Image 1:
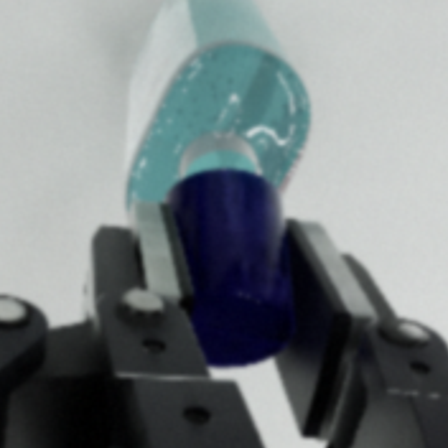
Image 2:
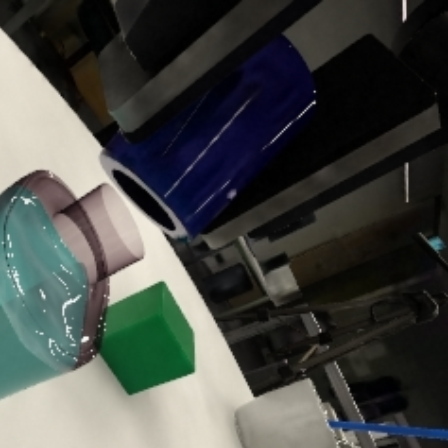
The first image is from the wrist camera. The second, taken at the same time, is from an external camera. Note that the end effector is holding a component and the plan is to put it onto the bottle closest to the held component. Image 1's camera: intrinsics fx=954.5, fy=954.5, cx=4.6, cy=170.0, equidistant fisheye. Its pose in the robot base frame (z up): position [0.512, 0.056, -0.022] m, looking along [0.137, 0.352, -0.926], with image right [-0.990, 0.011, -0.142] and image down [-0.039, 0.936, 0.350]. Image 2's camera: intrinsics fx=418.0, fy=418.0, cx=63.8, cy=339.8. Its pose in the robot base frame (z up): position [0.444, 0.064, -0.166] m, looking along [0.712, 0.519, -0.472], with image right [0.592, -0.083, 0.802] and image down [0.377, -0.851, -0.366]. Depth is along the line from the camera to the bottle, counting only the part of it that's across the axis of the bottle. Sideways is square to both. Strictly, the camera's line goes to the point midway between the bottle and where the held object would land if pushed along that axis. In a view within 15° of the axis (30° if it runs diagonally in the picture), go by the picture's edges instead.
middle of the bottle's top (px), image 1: [217, 169]
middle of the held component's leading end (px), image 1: [222, 208]
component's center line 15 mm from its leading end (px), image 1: [224, 276]
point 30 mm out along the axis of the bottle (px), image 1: [229, 232]
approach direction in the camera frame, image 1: [0.14, -0.35, 0.93]
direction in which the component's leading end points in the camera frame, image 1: [0.12, -0.75, 0.65]
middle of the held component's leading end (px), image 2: [143, 200]
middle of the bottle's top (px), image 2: [76, 248]
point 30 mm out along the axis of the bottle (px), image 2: [232, 158]
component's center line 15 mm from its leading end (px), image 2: [205, 132]
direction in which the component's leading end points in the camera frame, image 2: [-0.67, 0.72, 0.17]
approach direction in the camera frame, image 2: [-0.80, 0.37, 0.47]
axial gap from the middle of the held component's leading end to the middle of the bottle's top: 14.8 mm
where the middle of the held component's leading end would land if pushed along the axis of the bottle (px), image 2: [75, 241]
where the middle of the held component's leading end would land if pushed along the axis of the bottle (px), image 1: [217, 178]
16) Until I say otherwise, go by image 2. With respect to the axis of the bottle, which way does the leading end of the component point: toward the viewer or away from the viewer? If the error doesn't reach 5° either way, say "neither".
toward
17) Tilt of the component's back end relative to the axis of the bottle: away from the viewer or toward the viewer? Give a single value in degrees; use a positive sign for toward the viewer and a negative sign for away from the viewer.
-22
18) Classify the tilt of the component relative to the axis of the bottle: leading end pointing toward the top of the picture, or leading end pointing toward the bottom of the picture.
down
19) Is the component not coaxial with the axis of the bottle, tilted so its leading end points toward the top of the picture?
no
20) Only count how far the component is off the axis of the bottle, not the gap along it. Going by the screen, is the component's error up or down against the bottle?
The error is up on the screen.
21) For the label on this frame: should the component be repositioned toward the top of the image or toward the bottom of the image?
Bottom
